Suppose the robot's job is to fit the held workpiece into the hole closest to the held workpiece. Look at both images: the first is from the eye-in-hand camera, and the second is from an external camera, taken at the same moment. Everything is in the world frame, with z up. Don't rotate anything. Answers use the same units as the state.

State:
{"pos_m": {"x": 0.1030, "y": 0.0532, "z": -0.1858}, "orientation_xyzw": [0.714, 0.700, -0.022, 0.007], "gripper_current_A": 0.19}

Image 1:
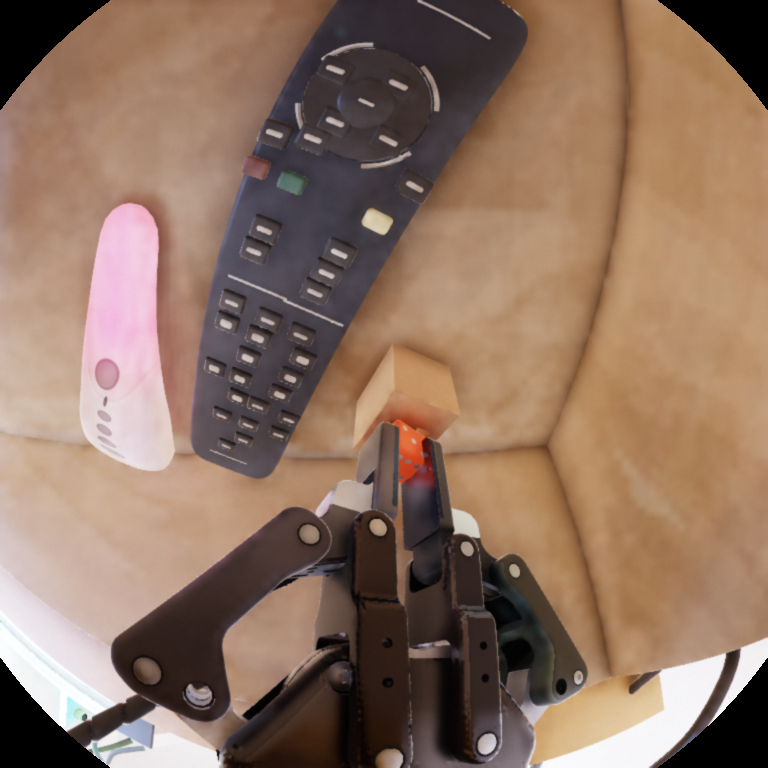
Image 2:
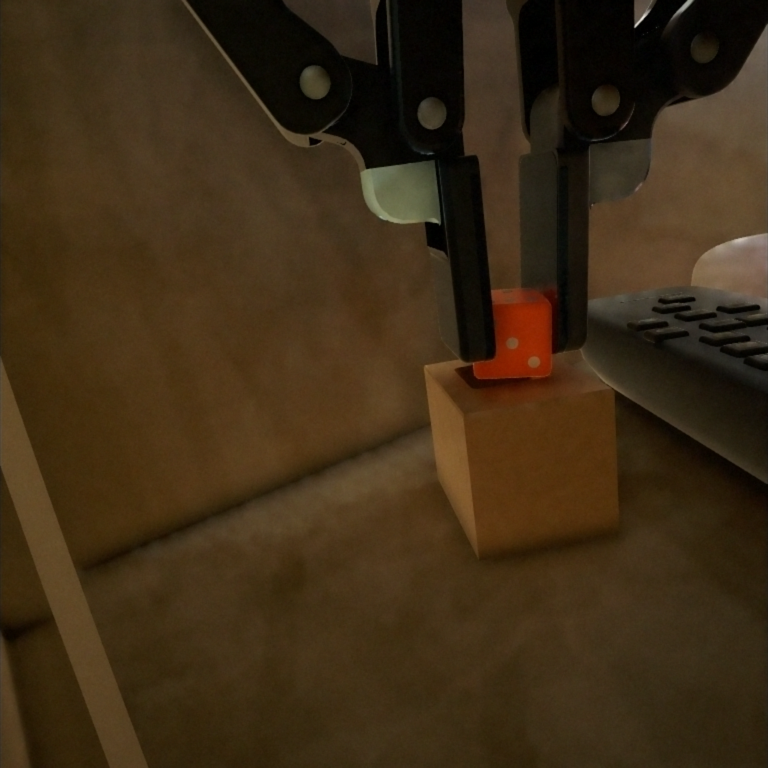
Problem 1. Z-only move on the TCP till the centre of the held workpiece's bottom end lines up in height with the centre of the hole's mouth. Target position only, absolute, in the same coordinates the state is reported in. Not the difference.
{"x": 0.1030, "y": 0.0532, "z": -0.1870}
